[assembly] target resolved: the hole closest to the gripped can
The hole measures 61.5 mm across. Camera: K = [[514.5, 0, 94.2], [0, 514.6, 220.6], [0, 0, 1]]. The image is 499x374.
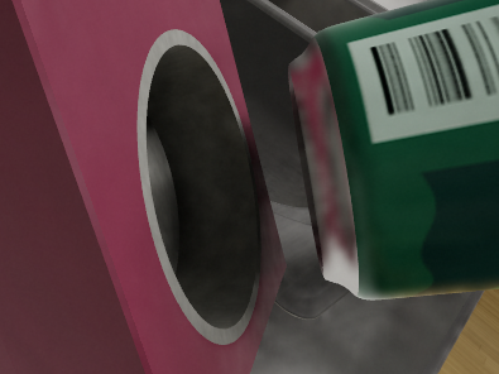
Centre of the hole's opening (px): (213, 185)
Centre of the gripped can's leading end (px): (304, 172)
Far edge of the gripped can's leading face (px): (301, 172)
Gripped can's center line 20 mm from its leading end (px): (406, 154)
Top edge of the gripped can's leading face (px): (286, 63)
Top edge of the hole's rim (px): (189, 46)
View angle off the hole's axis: 71 degrees
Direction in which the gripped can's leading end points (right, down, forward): [-0.92, 0.16, 0.36]
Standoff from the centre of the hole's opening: 16.7 mm
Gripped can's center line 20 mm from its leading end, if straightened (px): (408, 154)
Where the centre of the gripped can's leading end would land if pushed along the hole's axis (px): (232, 185)

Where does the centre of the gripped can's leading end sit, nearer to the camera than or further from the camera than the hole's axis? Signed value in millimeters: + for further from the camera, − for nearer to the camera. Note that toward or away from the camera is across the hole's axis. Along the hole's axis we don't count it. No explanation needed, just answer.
13.1

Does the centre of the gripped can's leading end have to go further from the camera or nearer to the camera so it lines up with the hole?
Nearer

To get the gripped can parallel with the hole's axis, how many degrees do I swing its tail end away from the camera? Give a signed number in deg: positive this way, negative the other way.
-12

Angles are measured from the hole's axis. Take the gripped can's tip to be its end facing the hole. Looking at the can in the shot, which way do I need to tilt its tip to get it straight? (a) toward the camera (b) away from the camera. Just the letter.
b
